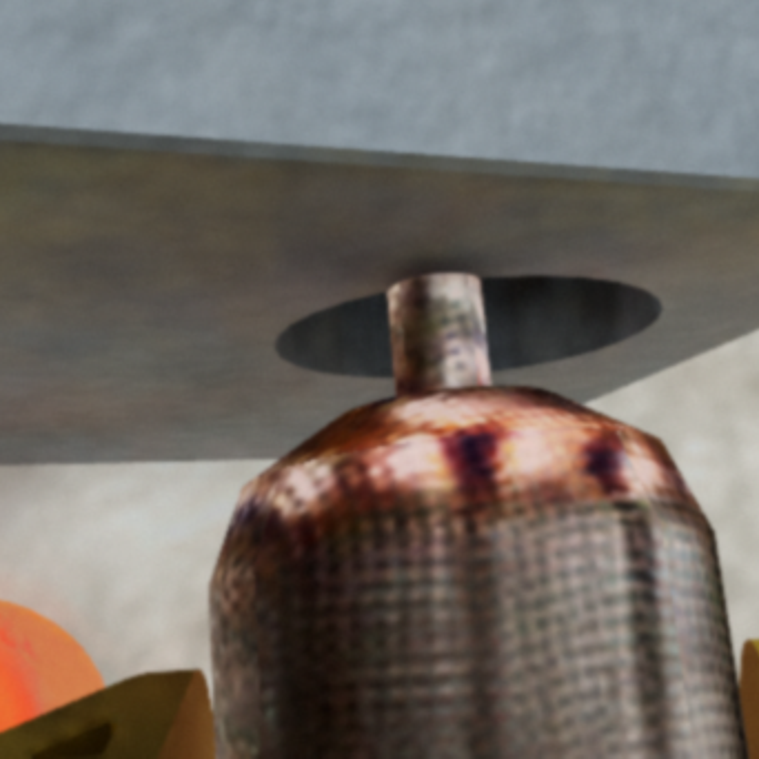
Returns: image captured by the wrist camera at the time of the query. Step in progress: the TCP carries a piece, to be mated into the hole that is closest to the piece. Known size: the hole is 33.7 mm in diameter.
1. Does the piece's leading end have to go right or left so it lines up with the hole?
Right

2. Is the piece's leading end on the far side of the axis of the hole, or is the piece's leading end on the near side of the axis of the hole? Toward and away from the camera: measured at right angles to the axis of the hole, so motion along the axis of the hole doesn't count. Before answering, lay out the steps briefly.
Leading end at [433, 286], hole at [467, 334]
Gap along the axis ≈ 0.8 mm
Pushed straight in, it lands at [432, 275]
Its miss has a component of 60.7 px to the near side
Scale that way ≈ 3.25 px/mm
Offset = 60.7 / 3.25 = 18.7 mm
=> Near side

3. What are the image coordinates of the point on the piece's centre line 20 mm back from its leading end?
[457, 563]

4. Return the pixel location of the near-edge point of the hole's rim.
[463, 279]

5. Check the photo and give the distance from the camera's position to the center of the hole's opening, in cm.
11.1 cm

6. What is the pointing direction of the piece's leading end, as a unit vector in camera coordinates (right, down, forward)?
[-0.07, -0.96, 0.29]

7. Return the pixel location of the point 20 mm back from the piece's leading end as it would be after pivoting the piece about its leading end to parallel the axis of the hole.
[460, 562]
